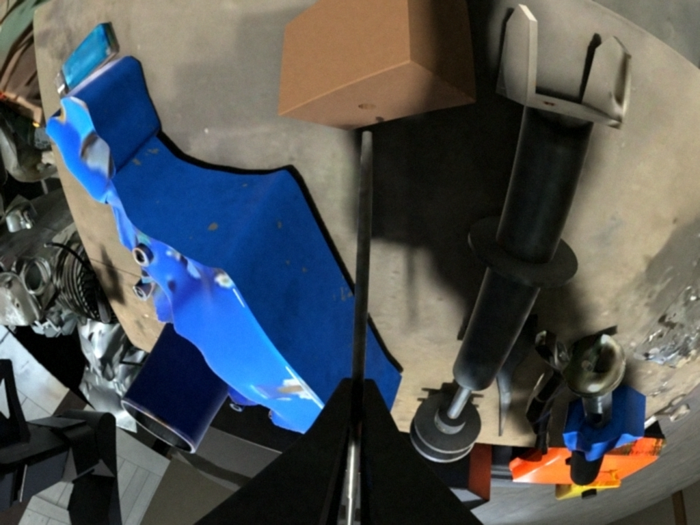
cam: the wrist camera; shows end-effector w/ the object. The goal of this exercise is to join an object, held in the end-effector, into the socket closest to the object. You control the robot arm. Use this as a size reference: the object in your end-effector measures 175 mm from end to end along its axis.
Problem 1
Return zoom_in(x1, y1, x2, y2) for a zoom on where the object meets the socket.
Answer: zoom_in(270, 70, 440, 240)
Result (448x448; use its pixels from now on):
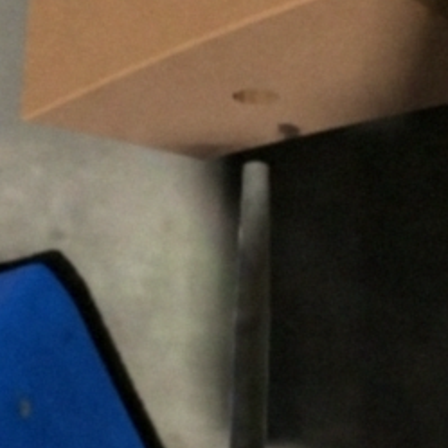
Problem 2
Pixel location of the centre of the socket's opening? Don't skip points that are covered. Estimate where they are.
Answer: x=256, y=96
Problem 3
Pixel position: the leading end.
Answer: x=256, y=166
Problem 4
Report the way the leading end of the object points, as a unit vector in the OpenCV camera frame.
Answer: [0.04, -1.00, -0.03]
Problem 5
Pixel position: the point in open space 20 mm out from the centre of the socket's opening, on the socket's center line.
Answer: x=253, y=247
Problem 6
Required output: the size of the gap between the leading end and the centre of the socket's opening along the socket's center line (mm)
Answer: 10.2 mm
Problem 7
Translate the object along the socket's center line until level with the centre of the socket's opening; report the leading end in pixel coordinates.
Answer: x=257, y=90
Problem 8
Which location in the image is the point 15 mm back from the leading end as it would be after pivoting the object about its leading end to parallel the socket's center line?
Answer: x=254, y=285
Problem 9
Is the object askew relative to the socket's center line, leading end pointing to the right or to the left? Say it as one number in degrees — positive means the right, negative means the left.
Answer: +1
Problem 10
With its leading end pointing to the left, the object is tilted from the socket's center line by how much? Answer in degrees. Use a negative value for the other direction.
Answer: -1
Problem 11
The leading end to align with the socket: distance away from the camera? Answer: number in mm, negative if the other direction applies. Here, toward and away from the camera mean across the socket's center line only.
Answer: +2.5
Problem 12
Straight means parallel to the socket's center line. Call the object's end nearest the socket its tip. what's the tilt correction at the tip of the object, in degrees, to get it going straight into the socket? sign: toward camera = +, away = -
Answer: +6°
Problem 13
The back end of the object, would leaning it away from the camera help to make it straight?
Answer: Yes
